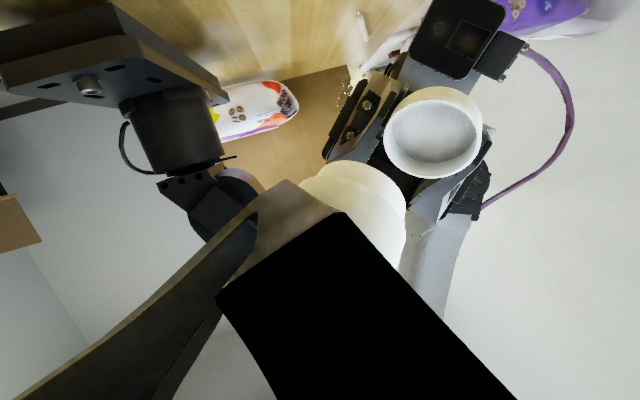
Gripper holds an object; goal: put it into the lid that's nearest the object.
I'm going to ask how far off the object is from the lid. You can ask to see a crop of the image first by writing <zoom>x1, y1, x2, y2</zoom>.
<zoom>260, 30, 510, 280</zoom>
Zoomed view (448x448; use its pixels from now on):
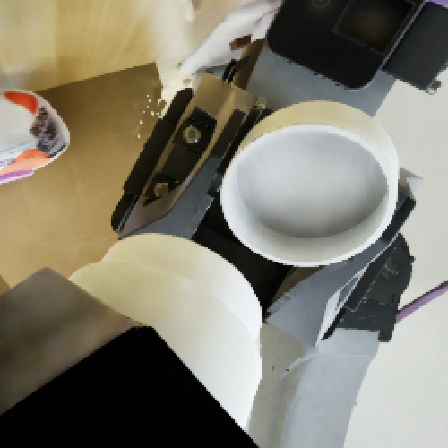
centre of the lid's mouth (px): (301, 203)
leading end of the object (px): (175, 301)
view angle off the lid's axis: 32°
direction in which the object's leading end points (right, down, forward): [0.45, -0.70, 0.55]
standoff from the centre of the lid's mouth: 0.035 m
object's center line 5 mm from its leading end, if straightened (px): (165, 321)
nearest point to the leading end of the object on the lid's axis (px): (265, 321)
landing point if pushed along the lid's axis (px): (228, 193)

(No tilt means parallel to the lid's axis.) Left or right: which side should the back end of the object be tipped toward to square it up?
Right

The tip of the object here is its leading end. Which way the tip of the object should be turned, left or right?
It should be turned to the left.

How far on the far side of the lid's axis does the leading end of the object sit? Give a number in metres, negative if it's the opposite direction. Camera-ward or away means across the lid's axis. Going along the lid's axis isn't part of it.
0.003

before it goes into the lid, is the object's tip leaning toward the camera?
yes
